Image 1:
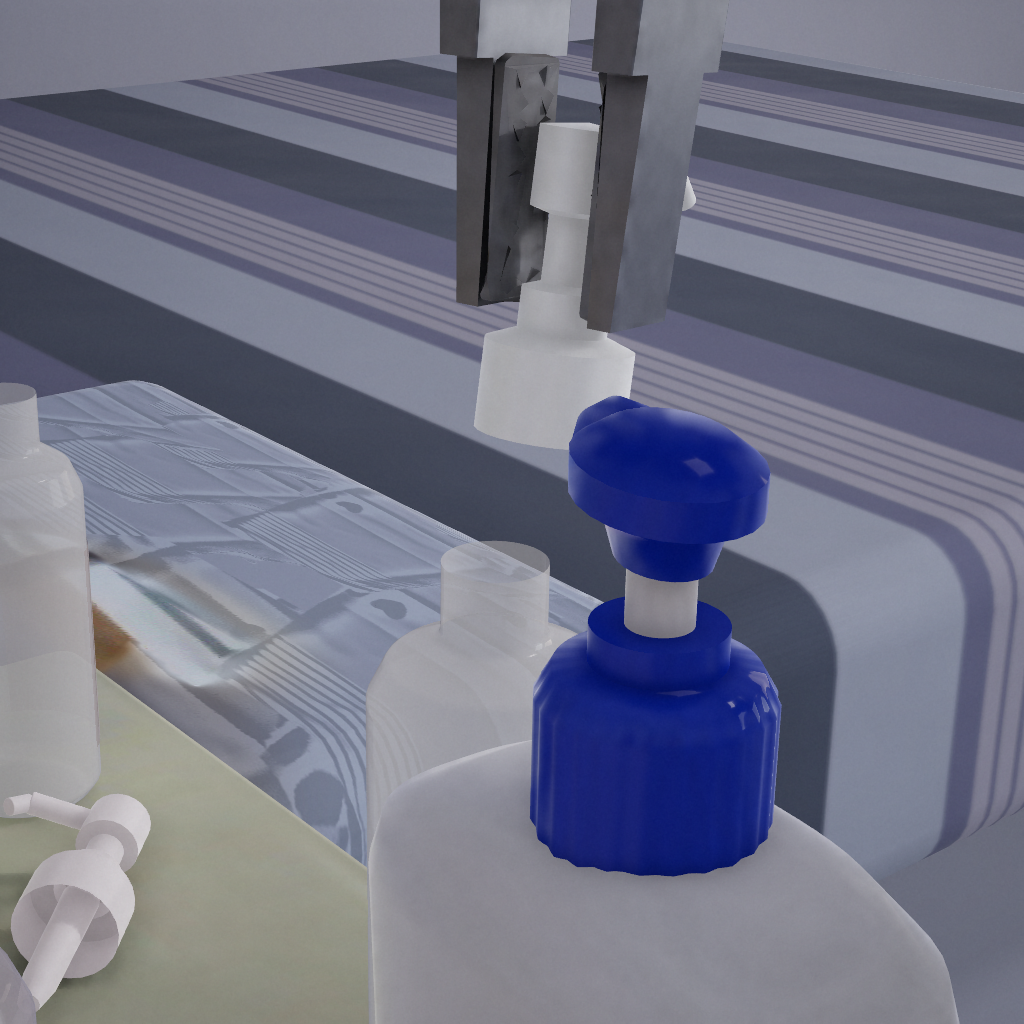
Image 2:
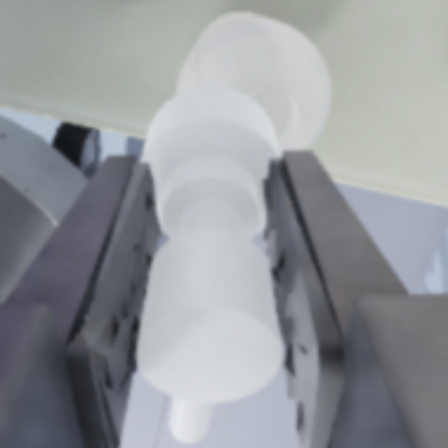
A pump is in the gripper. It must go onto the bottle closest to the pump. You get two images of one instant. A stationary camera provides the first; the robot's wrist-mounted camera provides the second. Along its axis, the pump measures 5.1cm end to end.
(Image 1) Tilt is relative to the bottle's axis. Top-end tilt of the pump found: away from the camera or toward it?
The top end is tilted 10° away from the camera.
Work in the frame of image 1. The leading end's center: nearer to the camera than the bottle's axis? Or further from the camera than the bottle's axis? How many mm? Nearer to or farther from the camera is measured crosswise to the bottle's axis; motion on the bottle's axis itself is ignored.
nearer, 7.6 mm
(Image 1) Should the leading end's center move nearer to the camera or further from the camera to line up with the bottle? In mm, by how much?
further, 7.6 mm
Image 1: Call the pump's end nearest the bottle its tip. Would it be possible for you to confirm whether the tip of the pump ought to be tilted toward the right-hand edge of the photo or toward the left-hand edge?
It ought to be tilted toward the right-hand edge.
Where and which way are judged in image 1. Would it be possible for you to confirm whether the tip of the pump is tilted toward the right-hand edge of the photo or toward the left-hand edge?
It is tilted toward the left-hand edge.
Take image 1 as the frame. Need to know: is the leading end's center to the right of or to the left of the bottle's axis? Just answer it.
right
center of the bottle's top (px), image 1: (494, 632)
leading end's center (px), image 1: (548, 436)
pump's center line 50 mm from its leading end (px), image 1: (596, 132)
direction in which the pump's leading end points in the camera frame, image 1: [-0.15, 0.97, 0.20]
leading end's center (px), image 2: (211, 147)
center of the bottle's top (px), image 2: (256, 110)
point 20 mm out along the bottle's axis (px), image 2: (262, 128)
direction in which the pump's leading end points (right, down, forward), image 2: [0.01, -0.59, 0.81]
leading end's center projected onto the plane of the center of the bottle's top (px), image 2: (214, 106)
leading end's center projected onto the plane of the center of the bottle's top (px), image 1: (542, 651)
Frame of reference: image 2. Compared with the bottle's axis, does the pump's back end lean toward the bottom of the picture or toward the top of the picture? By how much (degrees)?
down, 12°
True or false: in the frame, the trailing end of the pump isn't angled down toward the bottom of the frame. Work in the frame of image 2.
False
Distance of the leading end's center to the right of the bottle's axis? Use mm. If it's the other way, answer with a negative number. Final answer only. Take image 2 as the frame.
-11.4
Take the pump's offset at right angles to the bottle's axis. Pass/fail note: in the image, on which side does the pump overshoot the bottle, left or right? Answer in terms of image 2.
Left
